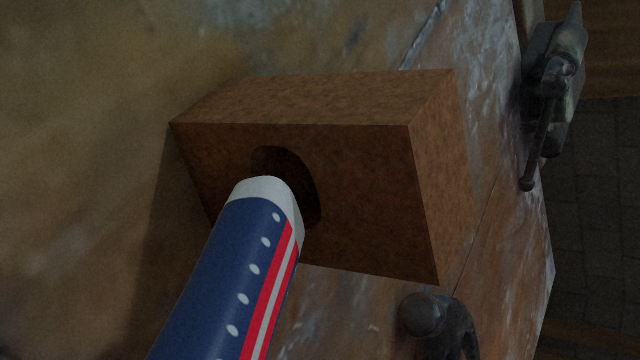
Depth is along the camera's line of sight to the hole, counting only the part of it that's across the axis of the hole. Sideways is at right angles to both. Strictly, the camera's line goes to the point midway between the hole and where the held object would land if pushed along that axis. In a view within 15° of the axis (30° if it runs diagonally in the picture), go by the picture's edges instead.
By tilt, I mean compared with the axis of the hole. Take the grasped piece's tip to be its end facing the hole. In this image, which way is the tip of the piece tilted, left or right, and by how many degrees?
Left, 13 degrees
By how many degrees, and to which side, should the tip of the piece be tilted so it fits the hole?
13° to the right
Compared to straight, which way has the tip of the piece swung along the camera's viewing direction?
Away from the camera
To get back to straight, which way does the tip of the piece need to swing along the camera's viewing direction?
Toward the camera
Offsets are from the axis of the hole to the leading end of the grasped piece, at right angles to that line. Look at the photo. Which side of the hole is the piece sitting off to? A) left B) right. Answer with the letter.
B
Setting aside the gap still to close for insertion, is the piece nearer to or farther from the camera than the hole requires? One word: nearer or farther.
nearer
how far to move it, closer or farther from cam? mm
farther, 3.5 mm
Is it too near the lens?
Yes
